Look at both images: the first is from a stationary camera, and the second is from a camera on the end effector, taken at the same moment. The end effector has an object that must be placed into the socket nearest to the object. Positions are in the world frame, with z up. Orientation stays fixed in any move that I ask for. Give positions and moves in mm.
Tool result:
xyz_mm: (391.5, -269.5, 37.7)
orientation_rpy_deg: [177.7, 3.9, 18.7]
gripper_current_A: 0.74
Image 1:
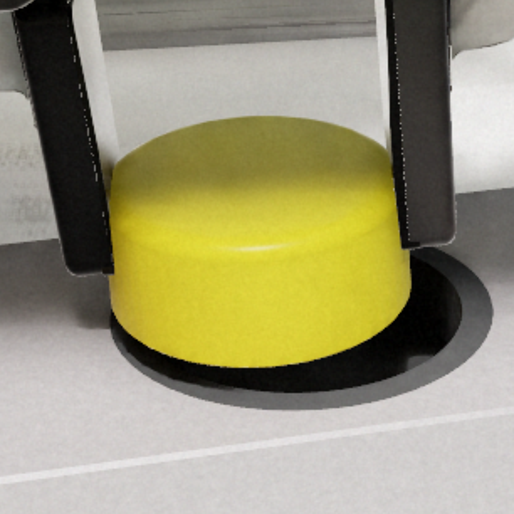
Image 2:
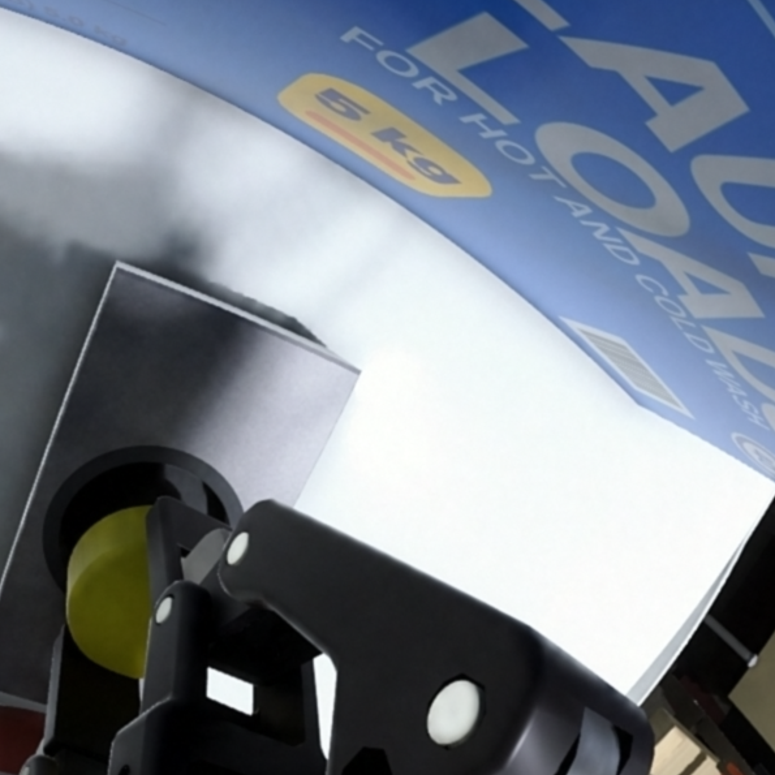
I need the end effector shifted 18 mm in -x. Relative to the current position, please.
(-18.0, 0.0, 0.0)

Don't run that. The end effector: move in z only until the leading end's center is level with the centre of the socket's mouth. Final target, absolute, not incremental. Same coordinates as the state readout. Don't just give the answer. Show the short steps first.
Now at (391.5, -269.5, 37.7)
Move by (0.0, 0.0, -5.4)
x: 391.5 + 0.0 = 391.5
y: -269.5 + 0.0 = -269.5
z: 37.7 - 5.4 = 32.3
=> (391.5, -269.5, 32.3)
